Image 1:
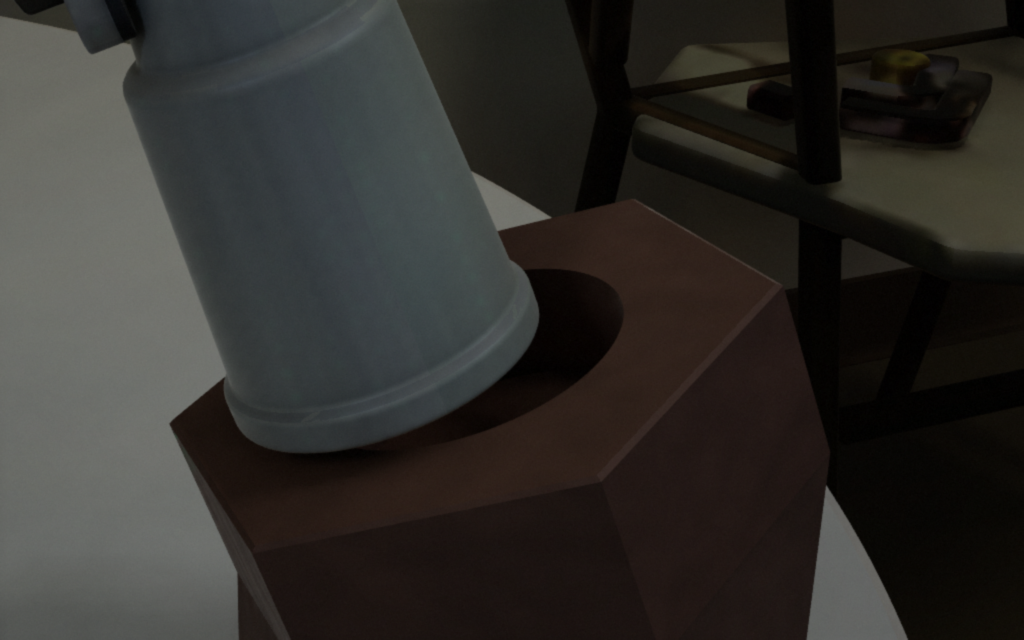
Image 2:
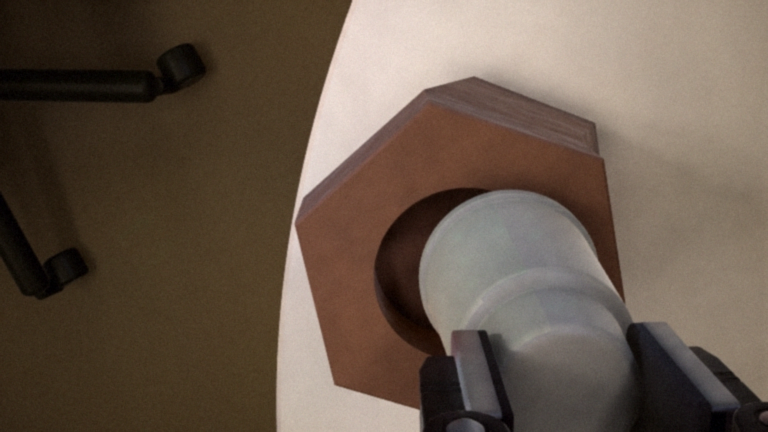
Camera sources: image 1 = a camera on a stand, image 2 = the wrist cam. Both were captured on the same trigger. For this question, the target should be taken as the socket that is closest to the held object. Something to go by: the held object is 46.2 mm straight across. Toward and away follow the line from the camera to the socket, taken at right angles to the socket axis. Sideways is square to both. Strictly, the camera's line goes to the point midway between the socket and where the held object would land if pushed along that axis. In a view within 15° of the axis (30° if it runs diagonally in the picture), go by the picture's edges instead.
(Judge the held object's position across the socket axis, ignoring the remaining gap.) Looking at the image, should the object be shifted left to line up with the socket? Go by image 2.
Yes
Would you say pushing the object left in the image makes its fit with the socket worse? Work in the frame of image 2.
No
